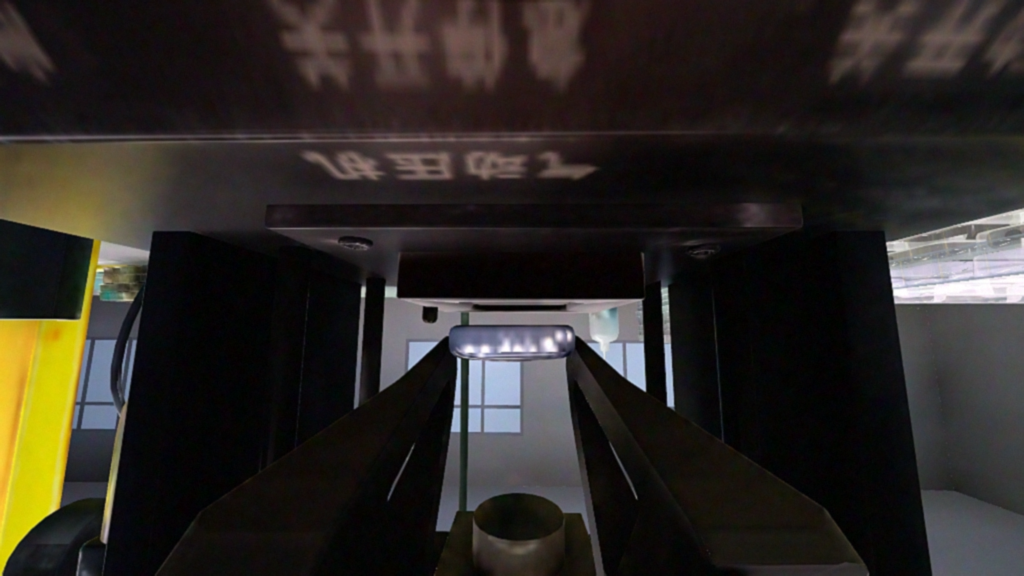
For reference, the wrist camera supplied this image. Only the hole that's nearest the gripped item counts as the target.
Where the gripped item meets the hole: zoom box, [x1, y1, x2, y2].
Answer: [220, 136, 660, 576]
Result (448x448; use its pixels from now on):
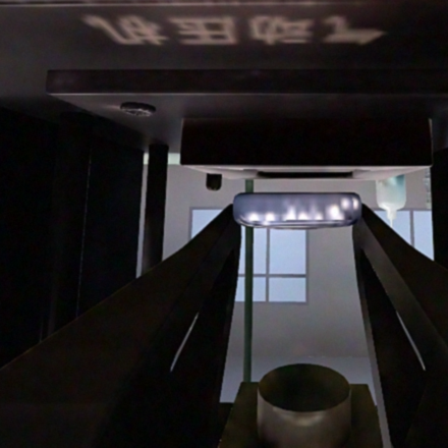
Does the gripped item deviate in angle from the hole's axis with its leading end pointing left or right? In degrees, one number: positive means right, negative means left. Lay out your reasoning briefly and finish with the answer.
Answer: Leading end at (296, 193)
10 mm back along its center line: (296, 223)
If it were straight, that would be at (295, 223)
The difference has a component of 0.3 px right
At about 2.95 px/mm, that's 0.3 / 2.95 = 0.1 mm
Its back end leans asin(0.1 / 10) = 1° that way, so its leading end points left
Final answer: -1
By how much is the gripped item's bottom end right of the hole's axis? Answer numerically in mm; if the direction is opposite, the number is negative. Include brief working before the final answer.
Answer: Leading end at (296, 193), hole at (305, 174)
Gap along the axis ≈ 8.4 mm
Pushed straight in, it lands at (296, 169)
Its miss has a component of 9.0 px left
Scale that way ≈ 2.62 px/mm
Offset = 9.0 / 2.62 = 3.4 mm
Final answer: -3.4
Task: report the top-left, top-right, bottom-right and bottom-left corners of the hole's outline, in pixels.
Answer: (236, 168), (374, 169), (353, 178), (256, 178)
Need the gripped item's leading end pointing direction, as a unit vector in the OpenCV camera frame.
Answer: [0.00, -0.99, 0.13]
